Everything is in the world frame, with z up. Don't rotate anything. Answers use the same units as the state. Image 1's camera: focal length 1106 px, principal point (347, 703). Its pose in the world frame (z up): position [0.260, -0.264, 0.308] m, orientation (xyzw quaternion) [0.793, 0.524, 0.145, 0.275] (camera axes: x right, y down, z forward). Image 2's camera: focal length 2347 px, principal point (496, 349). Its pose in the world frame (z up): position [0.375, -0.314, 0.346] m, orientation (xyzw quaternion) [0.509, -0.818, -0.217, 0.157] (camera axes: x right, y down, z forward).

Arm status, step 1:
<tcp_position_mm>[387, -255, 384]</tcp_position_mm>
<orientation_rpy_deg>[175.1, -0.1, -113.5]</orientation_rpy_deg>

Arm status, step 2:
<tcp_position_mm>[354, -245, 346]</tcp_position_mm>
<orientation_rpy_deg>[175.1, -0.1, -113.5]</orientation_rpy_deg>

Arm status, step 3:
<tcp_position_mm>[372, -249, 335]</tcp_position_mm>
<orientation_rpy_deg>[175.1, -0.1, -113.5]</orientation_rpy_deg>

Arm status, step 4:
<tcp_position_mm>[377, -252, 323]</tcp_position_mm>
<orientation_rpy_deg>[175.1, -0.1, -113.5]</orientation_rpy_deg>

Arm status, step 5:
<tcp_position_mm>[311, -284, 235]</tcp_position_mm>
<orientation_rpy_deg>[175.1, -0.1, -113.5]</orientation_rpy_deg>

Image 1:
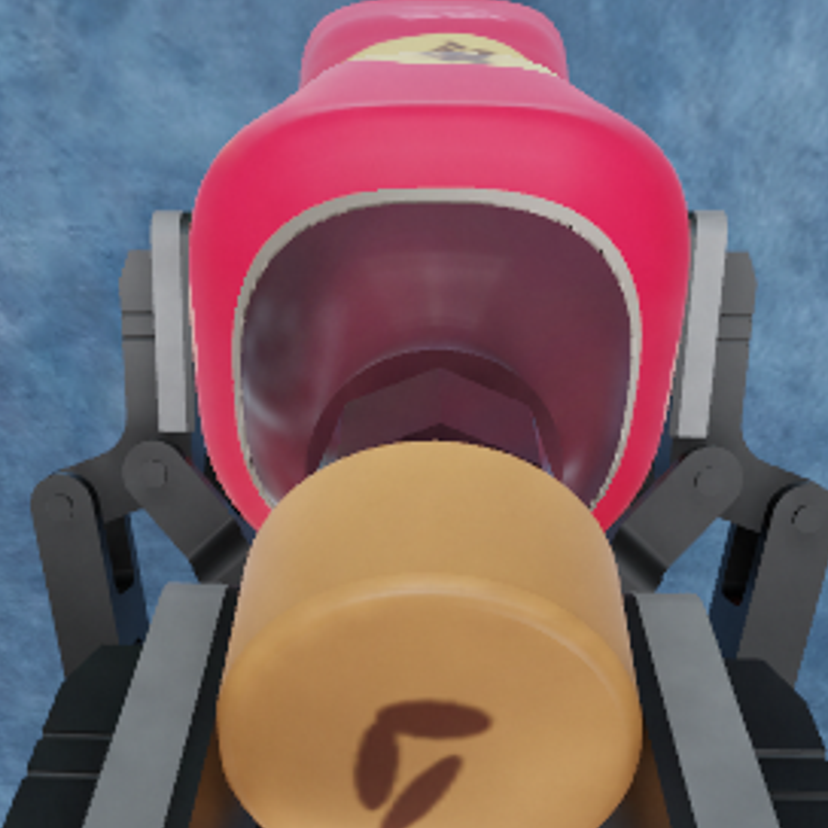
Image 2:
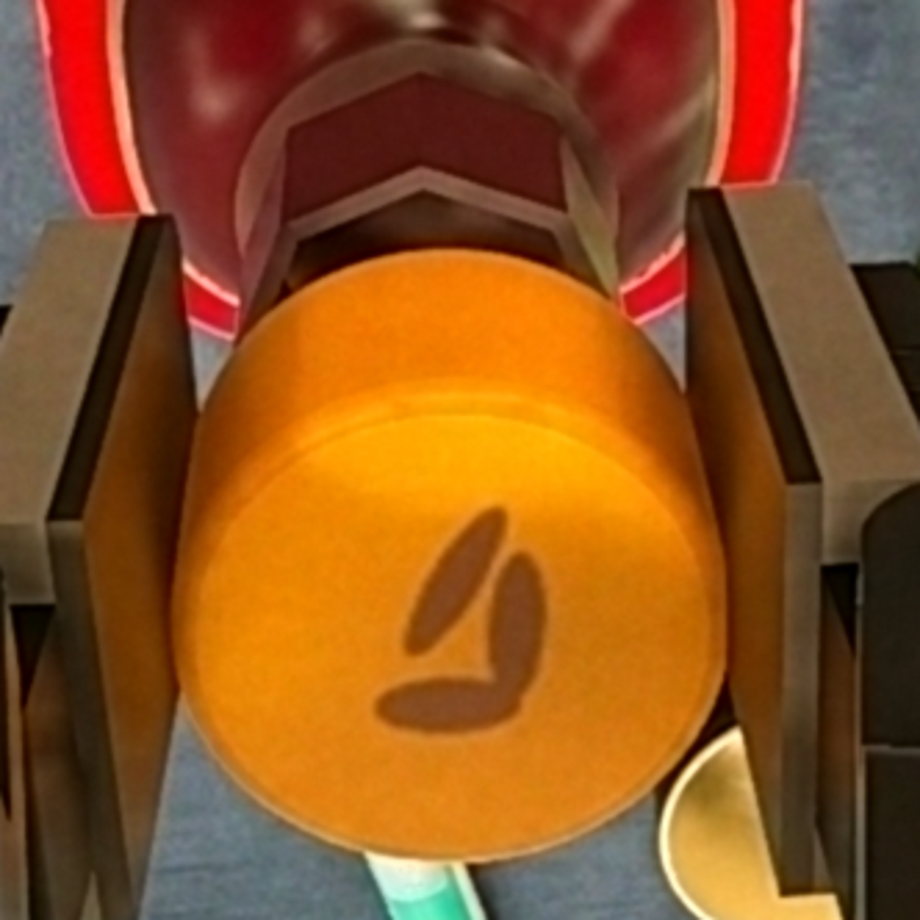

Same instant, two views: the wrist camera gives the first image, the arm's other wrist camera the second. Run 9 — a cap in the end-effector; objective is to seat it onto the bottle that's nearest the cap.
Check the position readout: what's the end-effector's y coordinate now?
-284
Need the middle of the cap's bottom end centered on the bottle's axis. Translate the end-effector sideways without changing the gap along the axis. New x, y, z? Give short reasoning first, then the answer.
Now at [311, -284, 235]
Move by [2, 0, 0]
x: 311 + 2 = 313
y: -284 + 0 = -284
z: 235 + 0 = 235
Answer: [313, -284, 235]
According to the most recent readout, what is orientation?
[175.1, -0.1, -113.5]
